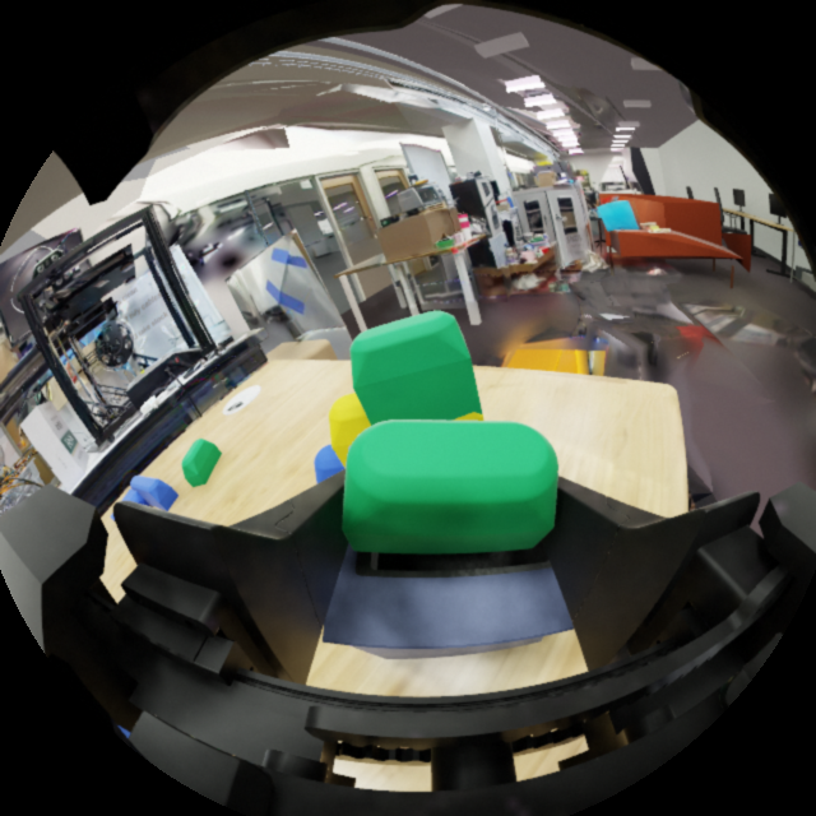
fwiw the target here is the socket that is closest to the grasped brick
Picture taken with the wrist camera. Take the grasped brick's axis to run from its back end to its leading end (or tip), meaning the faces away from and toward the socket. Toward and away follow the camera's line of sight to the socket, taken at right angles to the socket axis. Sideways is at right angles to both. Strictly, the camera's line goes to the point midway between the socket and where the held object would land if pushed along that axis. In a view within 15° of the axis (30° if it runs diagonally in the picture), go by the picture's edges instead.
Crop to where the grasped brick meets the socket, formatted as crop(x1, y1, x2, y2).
crop(310, 320, 720, 730)
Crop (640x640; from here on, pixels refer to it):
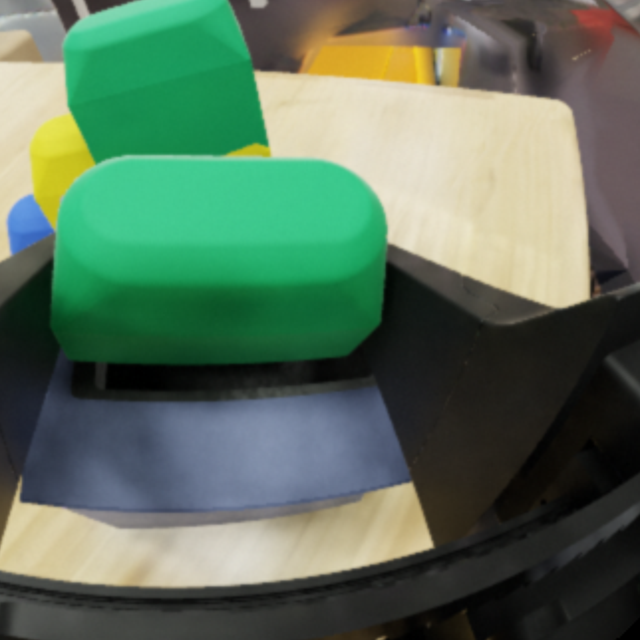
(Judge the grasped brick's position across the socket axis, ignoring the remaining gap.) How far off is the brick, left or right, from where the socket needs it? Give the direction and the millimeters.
8 mm left
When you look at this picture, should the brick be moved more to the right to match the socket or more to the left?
right
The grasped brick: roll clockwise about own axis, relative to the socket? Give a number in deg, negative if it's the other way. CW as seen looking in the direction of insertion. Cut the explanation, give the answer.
+1
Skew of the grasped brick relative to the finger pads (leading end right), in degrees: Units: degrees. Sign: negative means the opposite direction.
0
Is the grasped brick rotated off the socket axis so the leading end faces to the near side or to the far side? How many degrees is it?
Far side, 1°
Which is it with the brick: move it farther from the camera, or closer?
Move it closer to the camera, 2 mm.
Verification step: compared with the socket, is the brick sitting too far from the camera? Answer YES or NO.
YES
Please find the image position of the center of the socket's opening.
(237, 324)
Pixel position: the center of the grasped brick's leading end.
(210, 300)
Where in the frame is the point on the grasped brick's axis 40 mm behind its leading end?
(232, 199)
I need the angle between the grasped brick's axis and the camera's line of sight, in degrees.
25°
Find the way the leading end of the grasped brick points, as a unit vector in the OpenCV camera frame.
[0.01, 0.70, 0.72]
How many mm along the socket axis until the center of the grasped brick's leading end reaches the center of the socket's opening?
4 mm
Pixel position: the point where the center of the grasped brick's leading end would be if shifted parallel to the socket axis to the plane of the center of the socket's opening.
(208, 306)
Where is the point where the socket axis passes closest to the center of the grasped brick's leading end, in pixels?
(239, 318)
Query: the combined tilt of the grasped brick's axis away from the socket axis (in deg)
1°
